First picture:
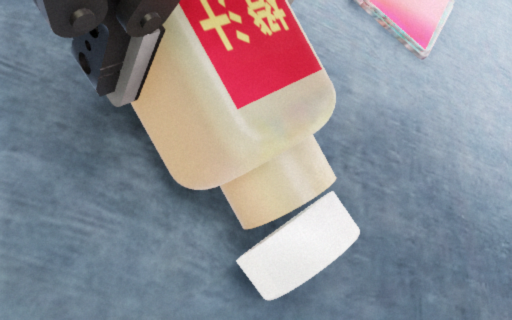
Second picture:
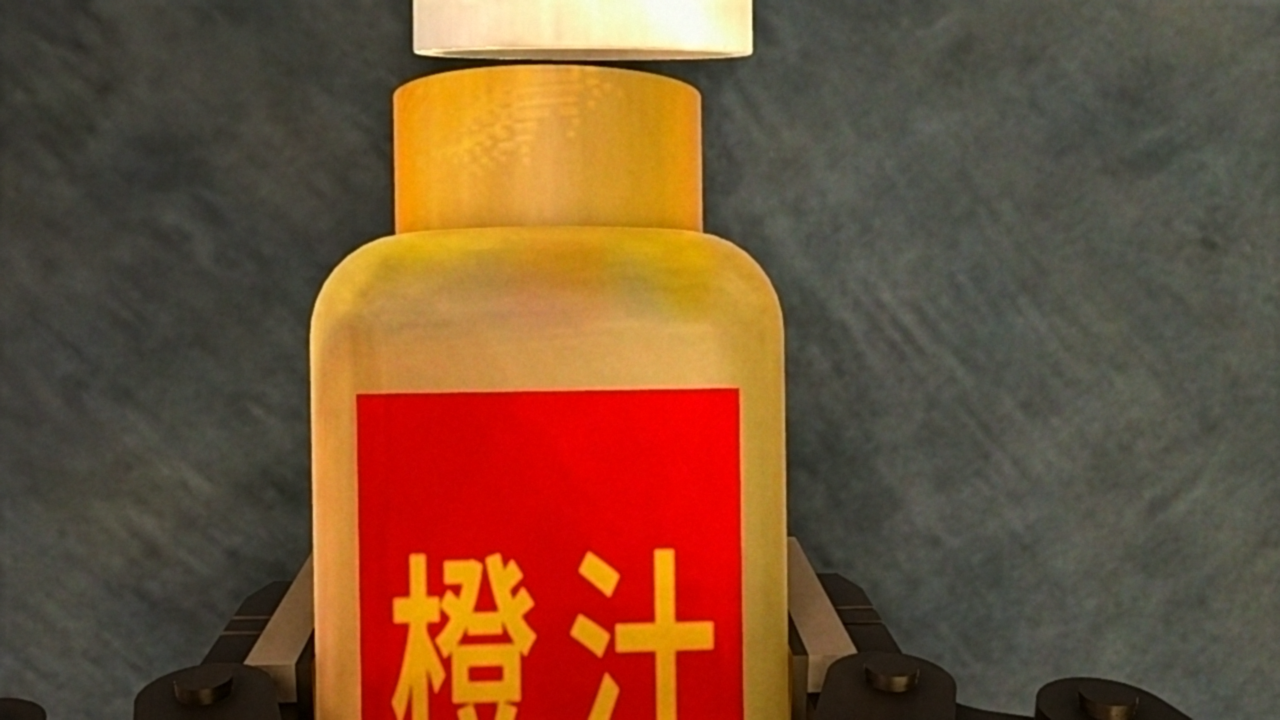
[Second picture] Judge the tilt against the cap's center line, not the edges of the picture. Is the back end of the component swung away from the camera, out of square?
No
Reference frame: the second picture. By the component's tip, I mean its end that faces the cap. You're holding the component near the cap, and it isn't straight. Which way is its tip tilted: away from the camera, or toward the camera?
away
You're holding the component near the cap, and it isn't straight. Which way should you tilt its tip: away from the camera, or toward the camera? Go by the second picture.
toward
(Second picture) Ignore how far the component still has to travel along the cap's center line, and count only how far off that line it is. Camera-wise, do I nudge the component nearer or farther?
farther
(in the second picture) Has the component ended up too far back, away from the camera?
No
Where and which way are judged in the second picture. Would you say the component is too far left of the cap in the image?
Yes
